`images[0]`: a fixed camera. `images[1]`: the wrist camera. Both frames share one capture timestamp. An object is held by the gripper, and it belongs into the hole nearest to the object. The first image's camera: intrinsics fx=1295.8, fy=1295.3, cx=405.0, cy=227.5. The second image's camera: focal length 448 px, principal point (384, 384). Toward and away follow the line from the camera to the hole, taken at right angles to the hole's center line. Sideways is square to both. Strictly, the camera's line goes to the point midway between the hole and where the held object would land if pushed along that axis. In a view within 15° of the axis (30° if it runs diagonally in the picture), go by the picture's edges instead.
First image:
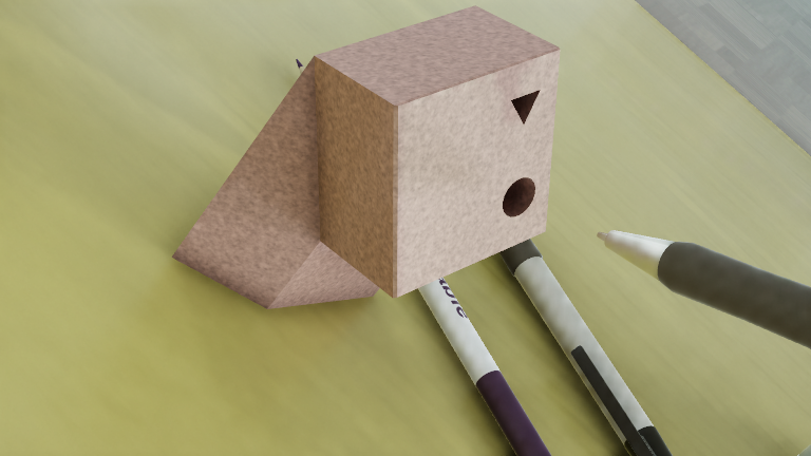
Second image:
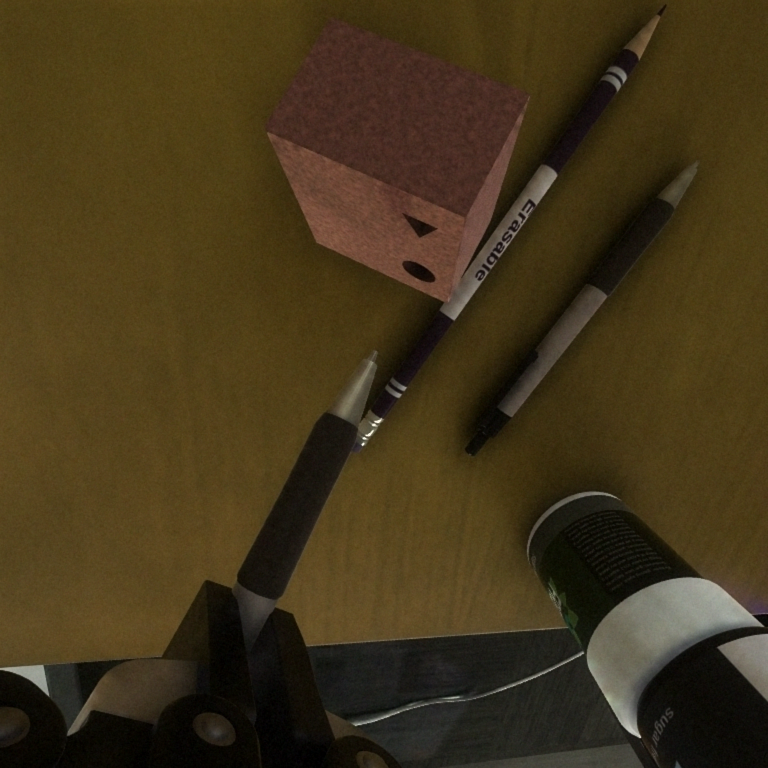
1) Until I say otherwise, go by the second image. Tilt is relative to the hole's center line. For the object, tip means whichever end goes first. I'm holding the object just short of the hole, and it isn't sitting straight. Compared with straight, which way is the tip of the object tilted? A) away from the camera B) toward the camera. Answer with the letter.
A
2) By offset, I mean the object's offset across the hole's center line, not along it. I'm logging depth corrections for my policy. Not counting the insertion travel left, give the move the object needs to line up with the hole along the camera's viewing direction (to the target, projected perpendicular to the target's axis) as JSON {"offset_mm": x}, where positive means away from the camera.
{"offset_mm": 2.7}
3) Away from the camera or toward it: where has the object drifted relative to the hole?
Toward it
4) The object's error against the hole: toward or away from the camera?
Toward
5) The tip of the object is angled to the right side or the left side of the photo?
It is angled to the left side.
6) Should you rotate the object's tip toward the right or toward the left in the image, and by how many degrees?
Toward the right, 1.9°
